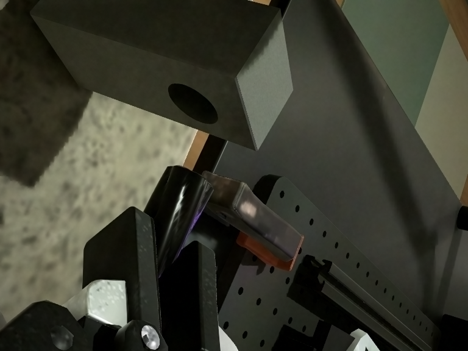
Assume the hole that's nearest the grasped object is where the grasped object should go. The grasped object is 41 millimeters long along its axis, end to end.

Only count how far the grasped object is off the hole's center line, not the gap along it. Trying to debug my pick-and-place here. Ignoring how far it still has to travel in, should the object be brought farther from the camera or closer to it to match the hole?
Closer
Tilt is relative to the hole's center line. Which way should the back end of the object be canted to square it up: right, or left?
It should be canted left.
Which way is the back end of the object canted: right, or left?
It's canted right.
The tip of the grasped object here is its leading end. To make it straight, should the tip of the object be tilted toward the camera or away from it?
The tip should be tilted 3° away from the camera.
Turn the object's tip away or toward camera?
away
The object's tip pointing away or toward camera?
toward
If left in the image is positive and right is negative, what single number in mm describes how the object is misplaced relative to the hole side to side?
-11.4 mm
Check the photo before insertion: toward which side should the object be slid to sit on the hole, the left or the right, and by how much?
The left, 11.4 mm
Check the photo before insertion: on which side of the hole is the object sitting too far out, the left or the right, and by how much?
The right, 11.4 mm
